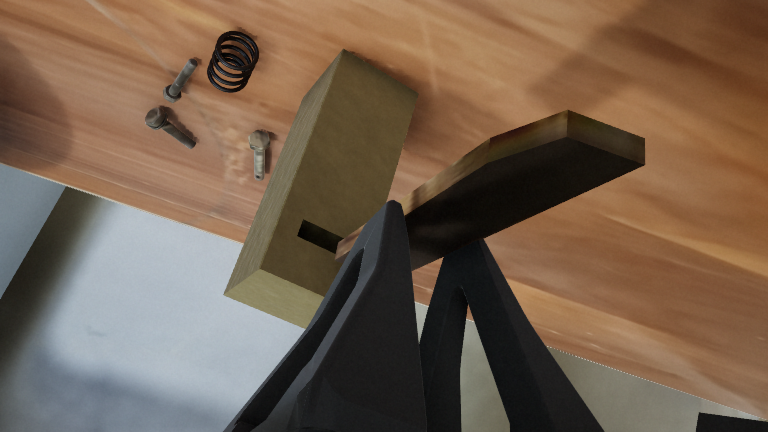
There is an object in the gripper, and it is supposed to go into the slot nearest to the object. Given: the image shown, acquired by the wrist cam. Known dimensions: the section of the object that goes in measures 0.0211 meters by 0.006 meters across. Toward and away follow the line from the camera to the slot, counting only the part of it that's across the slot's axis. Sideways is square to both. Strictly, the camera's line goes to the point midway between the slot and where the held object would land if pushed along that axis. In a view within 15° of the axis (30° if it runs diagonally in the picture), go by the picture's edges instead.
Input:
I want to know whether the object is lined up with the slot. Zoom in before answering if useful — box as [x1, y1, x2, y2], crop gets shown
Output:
[240, 90, 530, 380]
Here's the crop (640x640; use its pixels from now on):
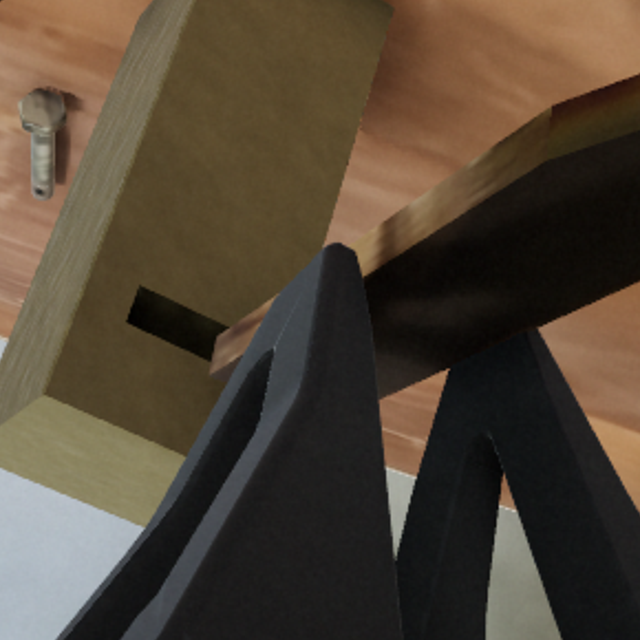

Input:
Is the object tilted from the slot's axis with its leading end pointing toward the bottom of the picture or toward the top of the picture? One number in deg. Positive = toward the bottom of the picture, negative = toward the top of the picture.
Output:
1

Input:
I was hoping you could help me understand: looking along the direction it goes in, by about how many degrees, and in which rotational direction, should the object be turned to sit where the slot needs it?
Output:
6° clockwise

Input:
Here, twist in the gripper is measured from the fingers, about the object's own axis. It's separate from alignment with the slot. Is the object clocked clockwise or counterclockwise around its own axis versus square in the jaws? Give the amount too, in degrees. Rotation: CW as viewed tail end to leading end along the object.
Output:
Counterclockwise, 6 degrees

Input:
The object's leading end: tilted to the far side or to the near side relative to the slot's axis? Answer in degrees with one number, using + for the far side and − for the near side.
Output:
0

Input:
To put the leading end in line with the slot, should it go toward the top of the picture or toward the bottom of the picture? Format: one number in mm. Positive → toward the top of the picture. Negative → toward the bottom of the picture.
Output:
12

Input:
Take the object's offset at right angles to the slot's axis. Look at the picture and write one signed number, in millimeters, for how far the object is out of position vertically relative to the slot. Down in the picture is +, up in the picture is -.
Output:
+12 mm

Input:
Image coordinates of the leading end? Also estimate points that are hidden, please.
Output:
(275, 379)

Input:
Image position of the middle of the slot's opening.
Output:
(195, 332)

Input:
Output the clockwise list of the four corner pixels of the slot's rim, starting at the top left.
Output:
(139, 284), (261, 342), (249, 380), (125, 322)

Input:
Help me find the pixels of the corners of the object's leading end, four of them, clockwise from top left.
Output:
(214, 337), (341, 382), (335, 420), (206, 377)

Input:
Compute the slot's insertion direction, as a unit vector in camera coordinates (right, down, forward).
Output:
[-0.48, 0.29, 0.83]

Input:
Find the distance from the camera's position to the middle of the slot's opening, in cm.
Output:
21.3 cm

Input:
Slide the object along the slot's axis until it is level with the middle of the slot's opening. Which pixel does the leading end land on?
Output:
(223, 406)

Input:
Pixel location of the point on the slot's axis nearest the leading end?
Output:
(244, 300)
